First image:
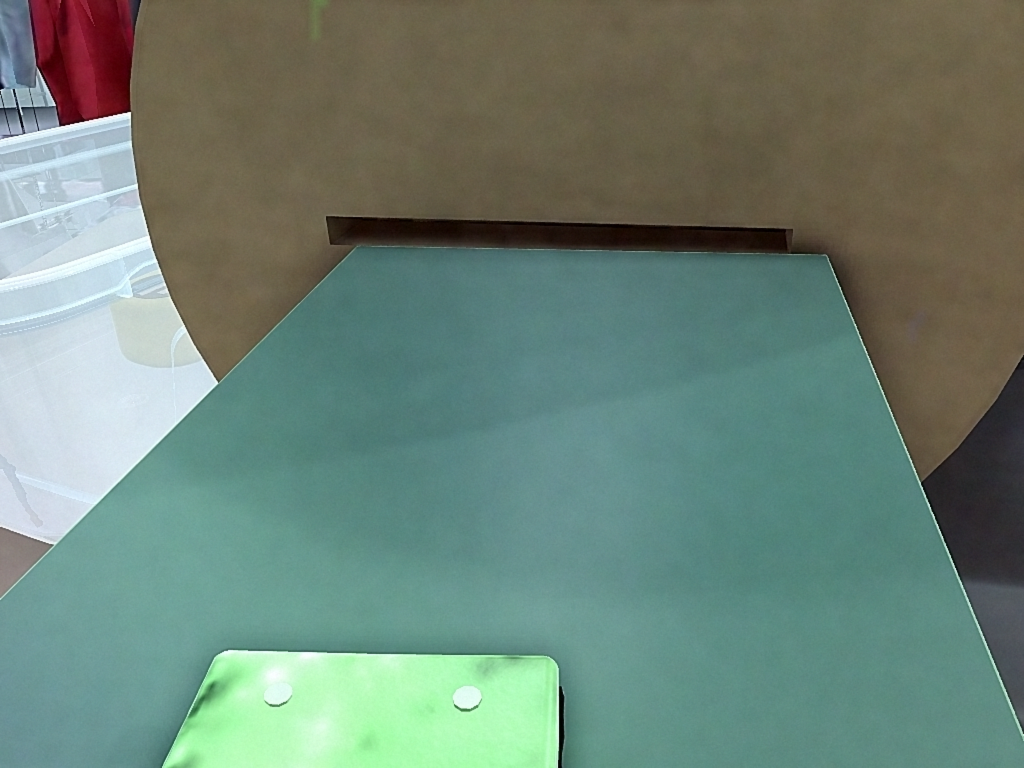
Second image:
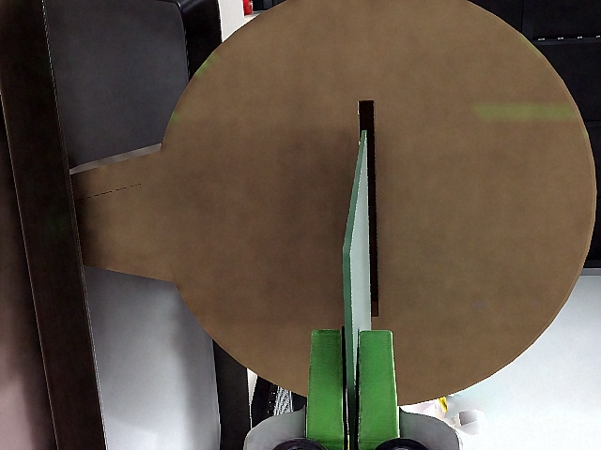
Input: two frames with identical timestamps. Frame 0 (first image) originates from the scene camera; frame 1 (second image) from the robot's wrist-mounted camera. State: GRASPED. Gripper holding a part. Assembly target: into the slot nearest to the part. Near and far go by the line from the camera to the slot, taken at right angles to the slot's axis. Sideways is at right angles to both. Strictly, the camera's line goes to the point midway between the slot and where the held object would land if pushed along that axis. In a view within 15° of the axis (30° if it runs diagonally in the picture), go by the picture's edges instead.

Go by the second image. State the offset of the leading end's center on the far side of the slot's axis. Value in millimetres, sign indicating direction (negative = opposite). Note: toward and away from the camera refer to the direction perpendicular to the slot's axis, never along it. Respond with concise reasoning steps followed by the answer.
The second image: leading end at (366, 236), slot at (368, 213)
The first image: leading end at (579, 254), slot at (544, 237)
Let g be the gap along the axis, d the offset away from the second image's camera, and s the offset to the right in the second image
s ≈ -0.7 mm
In the second image it looks 8.6 mm out along the axis: 0.25 g + 0.97 d + 0.01 s = 8.6
In the first image it looks -1.1 mm out along the axis: 0.37 g - 0.5 d - 0.78 s = -1.1
Solving: g = 5.6 mm, d = 7.4 mm
Final answer: 7.4
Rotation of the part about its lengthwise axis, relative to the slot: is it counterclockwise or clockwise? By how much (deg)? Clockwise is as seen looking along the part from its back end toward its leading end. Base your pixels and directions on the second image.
0°
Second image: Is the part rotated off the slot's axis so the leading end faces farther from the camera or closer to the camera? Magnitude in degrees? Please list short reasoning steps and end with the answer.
Leading end at (366, 236)
50 mm back along its center line: (362, 292)
If it were straight, that would be at (366, 283)
The difference has a component of 9.3 px farther from the camera
At about 3.09 px/mm, that's 9.3 / 3.09 = 3.0 mm
Its back end leans asin(3.0 / 50) = 3° that way, so its leading end points closer to the camera
Final answer: 3° closer
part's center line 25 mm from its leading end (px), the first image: (560, 314)
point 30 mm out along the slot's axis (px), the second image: (368, 235)
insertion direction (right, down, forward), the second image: [0.10, -0.27, 0.96]
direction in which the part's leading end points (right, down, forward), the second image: [0.12, -0.33, 0.94]
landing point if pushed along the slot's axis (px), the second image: (366, 232)
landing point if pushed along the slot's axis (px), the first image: (585, 243)
